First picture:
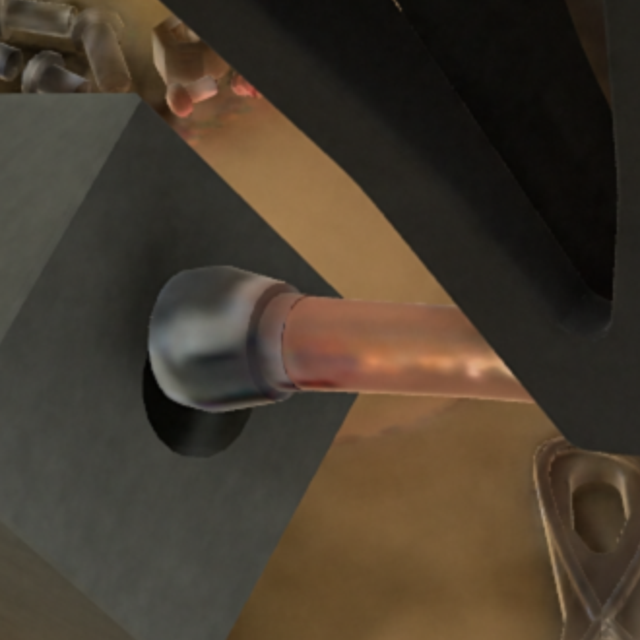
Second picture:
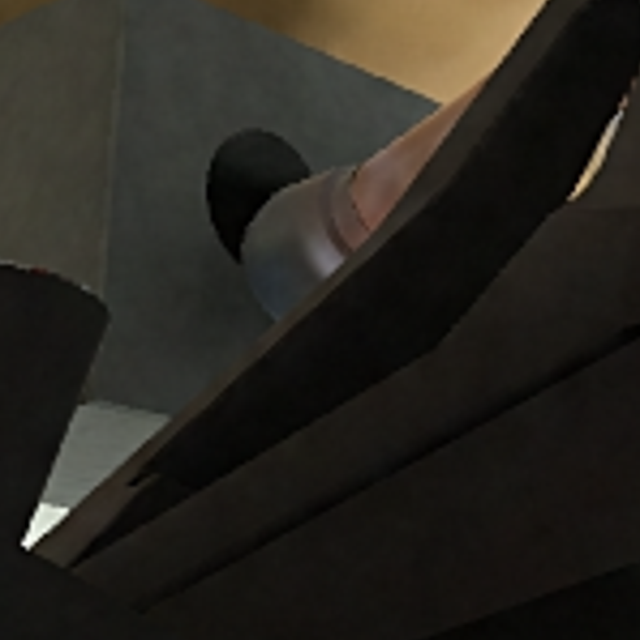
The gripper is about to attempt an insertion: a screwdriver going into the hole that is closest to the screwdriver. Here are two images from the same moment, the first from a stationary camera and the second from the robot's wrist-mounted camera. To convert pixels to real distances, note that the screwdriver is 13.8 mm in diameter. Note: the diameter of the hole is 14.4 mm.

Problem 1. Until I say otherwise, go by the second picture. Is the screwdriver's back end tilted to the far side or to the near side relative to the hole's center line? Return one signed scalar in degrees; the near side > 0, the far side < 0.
1
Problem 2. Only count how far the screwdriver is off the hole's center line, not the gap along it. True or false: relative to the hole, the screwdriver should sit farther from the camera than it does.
True
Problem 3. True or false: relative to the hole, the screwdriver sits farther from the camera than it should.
False
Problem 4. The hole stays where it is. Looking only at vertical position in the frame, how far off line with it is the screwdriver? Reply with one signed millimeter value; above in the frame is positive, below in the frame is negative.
-7.3 mm
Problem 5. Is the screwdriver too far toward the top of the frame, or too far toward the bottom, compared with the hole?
Too far toward the bottom
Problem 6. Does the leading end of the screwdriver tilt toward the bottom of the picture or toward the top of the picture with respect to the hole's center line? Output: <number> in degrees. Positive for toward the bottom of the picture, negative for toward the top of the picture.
14
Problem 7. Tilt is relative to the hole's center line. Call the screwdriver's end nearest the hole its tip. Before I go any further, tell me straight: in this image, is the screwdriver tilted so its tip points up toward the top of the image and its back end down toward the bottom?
No
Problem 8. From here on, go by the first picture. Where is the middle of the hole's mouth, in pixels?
(199, 383)
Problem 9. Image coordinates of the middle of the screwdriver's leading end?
(172, 336)
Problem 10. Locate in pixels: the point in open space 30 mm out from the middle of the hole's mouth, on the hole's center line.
(413, 395)
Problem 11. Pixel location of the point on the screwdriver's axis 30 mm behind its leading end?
(439, 350)
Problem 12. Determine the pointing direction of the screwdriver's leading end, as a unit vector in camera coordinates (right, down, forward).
[-0.86, -0.05, 0.50]
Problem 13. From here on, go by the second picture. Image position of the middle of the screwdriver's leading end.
(289, 280)
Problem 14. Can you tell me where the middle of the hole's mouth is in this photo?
(266, 204)
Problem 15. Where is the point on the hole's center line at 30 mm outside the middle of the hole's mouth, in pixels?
(508, 126)
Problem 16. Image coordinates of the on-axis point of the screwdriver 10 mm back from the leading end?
(355, 233)
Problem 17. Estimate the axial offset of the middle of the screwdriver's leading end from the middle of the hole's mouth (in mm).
3.7 mm
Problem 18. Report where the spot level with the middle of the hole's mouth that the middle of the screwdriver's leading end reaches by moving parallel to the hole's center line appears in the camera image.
(262, 287)
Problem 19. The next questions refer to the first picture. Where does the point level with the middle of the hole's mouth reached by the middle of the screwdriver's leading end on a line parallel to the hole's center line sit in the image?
(147, 335)
